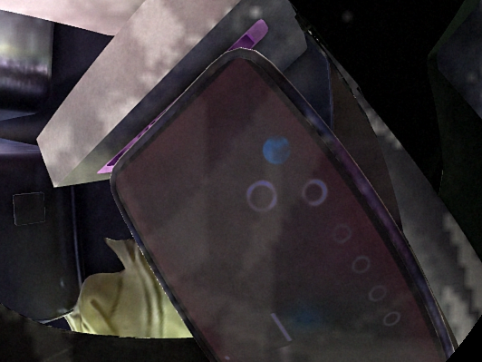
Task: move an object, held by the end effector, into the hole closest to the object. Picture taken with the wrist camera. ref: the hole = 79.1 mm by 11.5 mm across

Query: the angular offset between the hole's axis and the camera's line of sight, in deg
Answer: 68
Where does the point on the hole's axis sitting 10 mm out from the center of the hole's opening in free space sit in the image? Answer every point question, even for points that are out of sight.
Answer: [188, 131]
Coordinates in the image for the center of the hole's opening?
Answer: [174, 110]
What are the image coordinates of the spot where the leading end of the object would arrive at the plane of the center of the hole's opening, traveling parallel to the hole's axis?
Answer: [164, 111]
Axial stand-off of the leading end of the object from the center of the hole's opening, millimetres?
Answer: 1.8 mm
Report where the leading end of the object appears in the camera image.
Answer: [167, 115]
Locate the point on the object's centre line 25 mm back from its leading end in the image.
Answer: [204, 172]
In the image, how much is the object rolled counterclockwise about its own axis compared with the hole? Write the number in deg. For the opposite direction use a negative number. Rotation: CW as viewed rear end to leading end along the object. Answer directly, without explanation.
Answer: 1
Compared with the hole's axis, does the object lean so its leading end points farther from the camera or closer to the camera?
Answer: farther
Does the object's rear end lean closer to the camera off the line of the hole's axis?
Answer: yes
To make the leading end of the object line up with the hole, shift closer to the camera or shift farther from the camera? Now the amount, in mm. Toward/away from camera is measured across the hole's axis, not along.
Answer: 4.3 mm farther
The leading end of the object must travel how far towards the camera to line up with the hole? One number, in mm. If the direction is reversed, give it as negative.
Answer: -4.3
